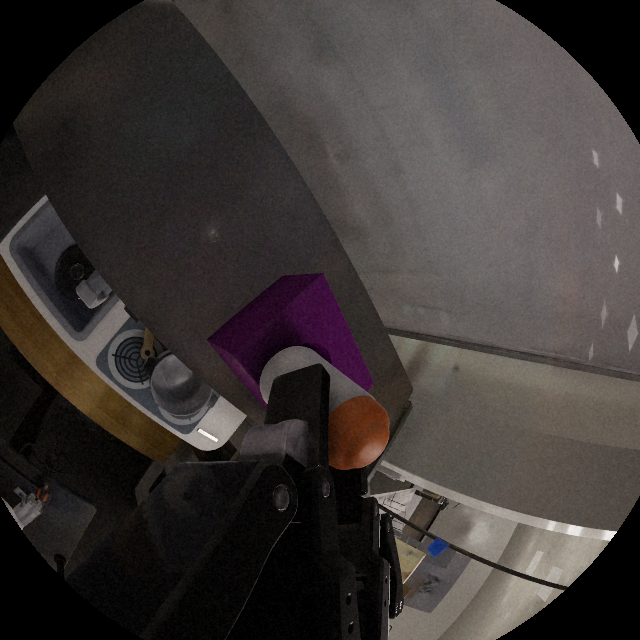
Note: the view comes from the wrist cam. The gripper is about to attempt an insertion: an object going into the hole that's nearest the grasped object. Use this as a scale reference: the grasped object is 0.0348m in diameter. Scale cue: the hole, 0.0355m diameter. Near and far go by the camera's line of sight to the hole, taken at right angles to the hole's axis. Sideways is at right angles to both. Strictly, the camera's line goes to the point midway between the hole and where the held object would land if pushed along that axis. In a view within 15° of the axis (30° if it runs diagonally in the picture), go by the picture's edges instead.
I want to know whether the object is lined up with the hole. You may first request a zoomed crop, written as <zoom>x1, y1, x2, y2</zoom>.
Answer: <zoom>160, 270, 440, 550</zoom>
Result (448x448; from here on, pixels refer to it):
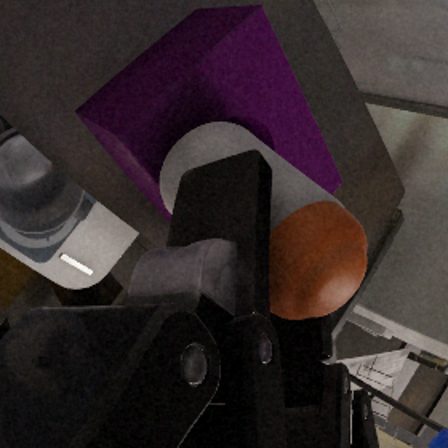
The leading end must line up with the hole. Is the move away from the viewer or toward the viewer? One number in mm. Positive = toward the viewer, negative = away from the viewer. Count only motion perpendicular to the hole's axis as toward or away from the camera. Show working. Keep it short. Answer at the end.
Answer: Leading end at [208, 170], hole at [237, 166]
Gap along the axis ≈ 3.8 mm
Pushed straight in, it lands at [201, 167]
Its miss has a component of 33.0 px toward the viewer
Scale that way ≈ 2.28 px/mm
Offset = 33.0 / 2.28 = 14.5 mm
So: -14.5
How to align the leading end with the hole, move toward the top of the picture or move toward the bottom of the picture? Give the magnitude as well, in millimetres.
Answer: 5.1 mm up
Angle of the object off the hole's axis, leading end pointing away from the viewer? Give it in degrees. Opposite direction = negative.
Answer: 3
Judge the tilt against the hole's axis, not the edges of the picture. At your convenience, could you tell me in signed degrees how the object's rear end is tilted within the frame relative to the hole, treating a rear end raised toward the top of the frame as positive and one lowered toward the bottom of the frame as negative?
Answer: -12°
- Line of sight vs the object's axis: 39 degrees
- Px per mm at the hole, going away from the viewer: 2.1
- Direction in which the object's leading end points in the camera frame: [-0.55, -0.26, 0.80]
